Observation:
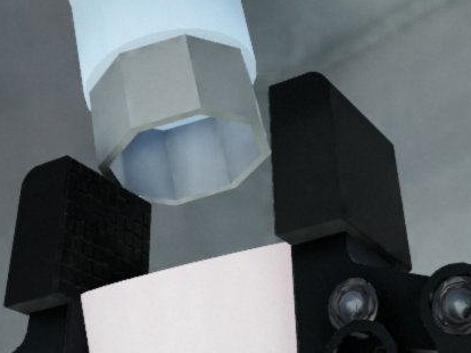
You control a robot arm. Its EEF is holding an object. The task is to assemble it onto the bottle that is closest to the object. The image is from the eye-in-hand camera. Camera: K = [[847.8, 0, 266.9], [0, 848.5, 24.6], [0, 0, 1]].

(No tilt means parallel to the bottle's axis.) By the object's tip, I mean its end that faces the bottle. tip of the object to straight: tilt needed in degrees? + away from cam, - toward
+22°
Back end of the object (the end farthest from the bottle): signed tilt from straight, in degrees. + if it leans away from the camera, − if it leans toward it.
22°
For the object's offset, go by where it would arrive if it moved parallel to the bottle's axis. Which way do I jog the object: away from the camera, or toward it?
away
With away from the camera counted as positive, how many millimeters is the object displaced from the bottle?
-8.1 mm
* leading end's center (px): [208, 265]
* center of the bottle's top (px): [187, 159]
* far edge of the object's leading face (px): [208, 269]
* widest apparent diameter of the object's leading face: 258 px
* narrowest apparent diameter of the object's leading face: 10 px
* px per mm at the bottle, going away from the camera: 3.7
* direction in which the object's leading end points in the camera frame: [-0.23, -0.93, 0.29]
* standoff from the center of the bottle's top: 0.0196 m
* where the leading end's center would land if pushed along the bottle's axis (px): [181, 128]
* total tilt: 22°
